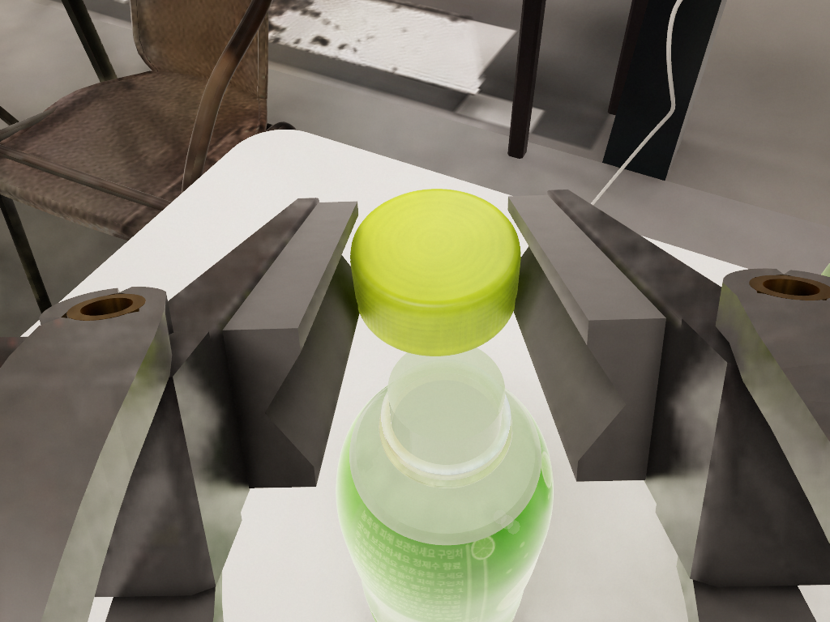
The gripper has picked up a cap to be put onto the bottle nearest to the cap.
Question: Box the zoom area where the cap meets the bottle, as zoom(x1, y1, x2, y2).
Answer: zoom(310, 220, 670, 580)
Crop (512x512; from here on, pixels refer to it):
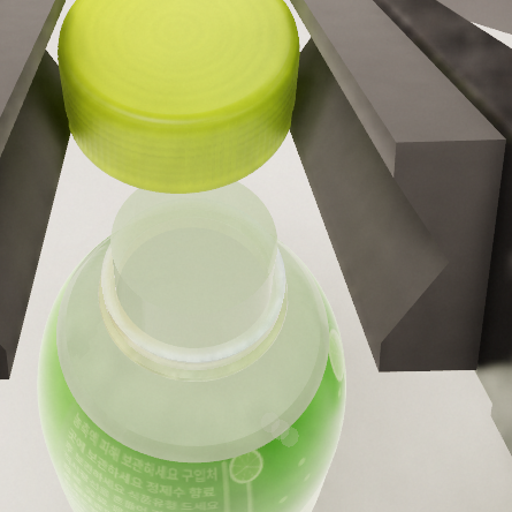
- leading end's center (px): x=179, y=98
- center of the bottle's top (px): x=193, y=238
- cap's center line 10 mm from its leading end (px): x=177, y=47
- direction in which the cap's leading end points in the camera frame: [0.04, 0.61, 0.79]
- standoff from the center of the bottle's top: 26.7 mm
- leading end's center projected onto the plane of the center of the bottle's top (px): x=179, y=209
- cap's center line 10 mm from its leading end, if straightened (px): x=179, y=46
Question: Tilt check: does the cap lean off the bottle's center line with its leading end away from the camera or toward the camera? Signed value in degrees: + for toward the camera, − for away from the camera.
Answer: -1
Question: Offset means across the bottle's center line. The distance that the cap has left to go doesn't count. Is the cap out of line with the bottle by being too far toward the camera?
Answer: No
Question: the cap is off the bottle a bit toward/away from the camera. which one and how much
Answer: away, 5.3 mm
